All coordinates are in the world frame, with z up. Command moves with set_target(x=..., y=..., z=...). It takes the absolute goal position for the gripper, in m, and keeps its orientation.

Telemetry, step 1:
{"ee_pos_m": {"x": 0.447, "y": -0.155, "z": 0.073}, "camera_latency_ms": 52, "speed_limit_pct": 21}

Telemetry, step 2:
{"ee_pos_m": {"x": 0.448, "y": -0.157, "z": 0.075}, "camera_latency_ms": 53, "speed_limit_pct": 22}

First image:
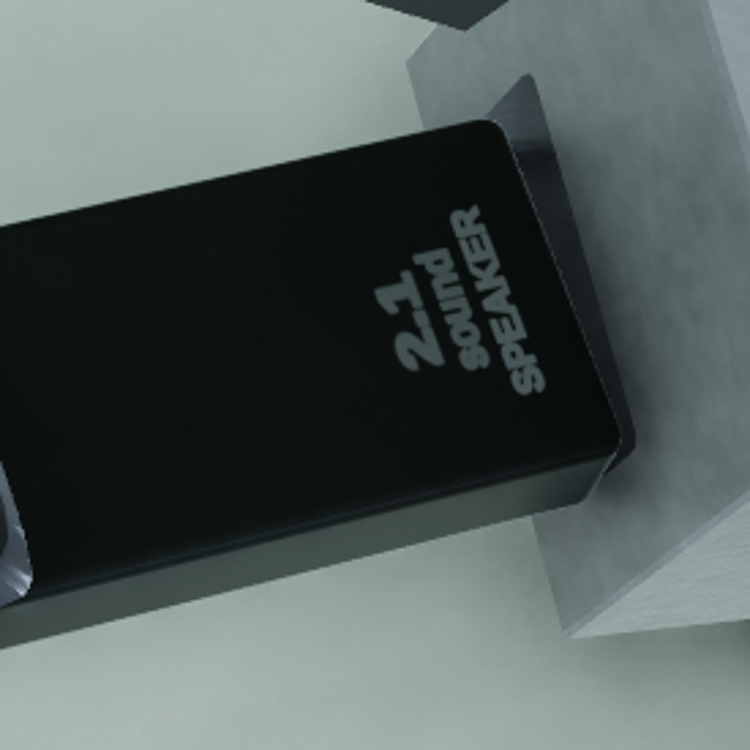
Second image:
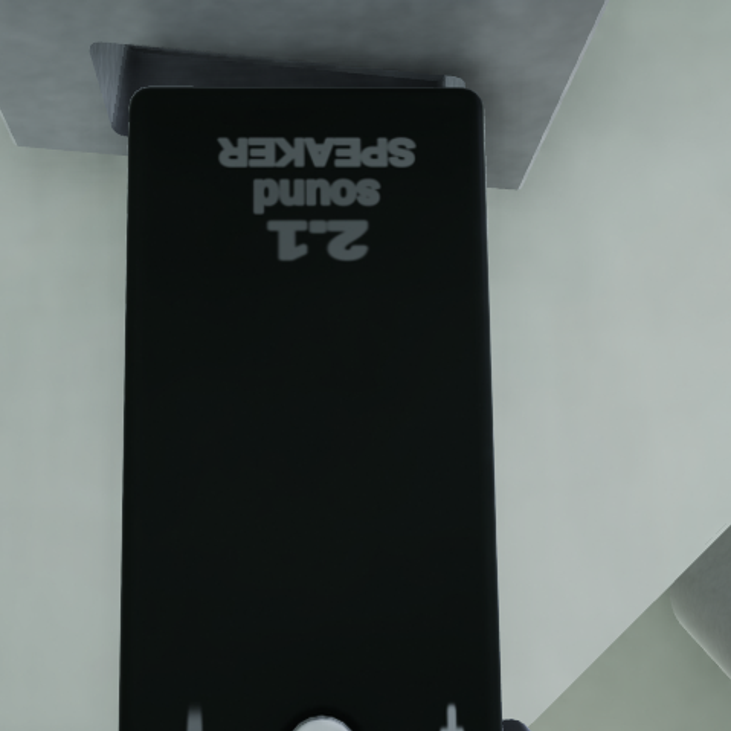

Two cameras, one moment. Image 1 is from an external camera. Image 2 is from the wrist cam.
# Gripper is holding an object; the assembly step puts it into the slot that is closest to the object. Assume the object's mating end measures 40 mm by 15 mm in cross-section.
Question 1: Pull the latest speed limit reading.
22%
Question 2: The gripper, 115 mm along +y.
set_target(x=0.448, y=-0.042, z=0.075)
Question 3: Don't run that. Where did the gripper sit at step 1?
{"x": 0.447, "y": -0.155, "z": 0.073}
